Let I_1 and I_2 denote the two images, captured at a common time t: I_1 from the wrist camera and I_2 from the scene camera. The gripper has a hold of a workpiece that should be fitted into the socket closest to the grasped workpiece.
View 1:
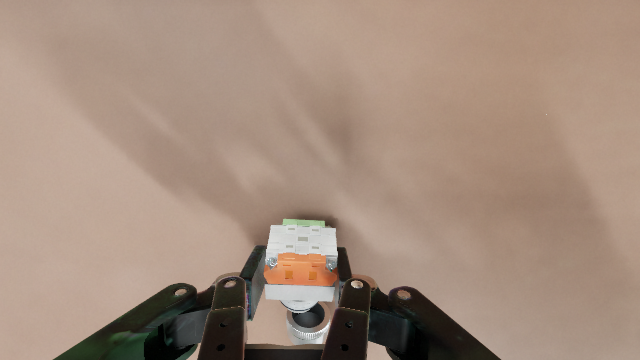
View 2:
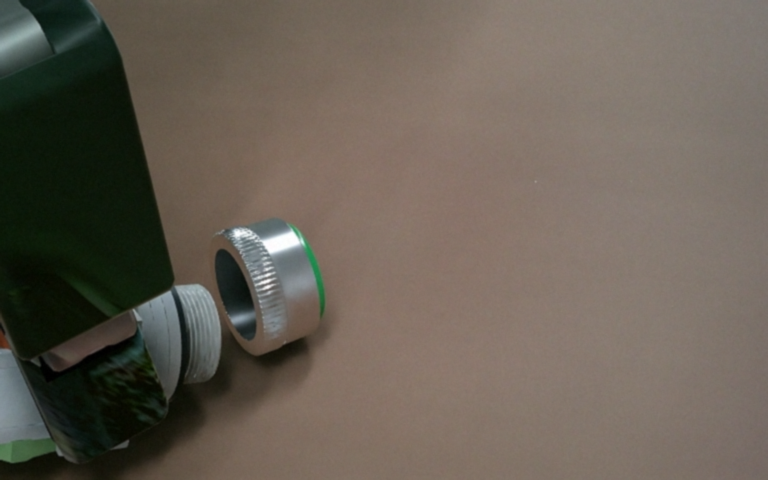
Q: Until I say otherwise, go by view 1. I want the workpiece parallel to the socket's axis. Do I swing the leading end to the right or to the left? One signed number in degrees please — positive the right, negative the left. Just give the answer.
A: 1
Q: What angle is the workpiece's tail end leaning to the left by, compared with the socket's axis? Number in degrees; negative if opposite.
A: -1
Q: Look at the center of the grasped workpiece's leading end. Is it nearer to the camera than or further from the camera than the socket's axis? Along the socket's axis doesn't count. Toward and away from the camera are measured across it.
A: further
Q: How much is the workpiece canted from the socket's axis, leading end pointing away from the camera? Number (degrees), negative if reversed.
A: 15
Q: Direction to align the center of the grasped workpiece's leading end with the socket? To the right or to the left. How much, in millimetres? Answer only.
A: right, 6.5 mm
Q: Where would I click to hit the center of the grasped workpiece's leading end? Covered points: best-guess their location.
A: (299, 297)
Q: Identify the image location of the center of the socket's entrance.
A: (308, 313)
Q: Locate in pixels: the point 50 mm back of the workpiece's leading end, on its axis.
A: (302, 245)
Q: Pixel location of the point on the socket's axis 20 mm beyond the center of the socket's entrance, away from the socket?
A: (309, 289)
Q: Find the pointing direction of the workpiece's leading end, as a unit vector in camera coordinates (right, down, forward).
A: [-0.08, 0.81, 0.59]
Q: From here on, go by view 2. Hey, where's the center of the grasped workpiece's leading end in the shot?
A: (201, 332)
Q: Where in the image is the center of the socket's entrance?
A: (235, 294)
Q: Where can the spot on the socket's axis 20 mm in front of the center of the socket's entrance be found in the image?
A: (150, 323)
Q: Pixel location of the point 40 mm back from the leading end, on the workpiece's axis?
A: (16, 350)
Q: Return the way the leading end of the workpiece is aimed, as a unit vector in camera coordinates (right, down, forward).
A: [0.86, -0.05, 0.51]
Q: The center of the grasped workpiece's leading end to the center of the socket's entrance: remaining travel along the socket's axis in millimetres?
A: 11.2 mm
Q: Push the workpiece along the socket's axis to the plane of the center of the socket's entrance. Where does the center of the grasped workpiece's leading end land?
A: (248, 316)
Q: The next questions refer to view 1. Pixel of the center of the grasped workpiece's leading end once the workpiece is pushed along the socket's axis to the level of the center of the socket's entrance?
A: (298, 310)
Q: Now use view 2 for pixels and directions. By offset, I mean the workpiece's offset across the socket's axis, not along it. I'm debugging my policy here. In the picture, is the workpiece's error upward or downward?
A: Downward
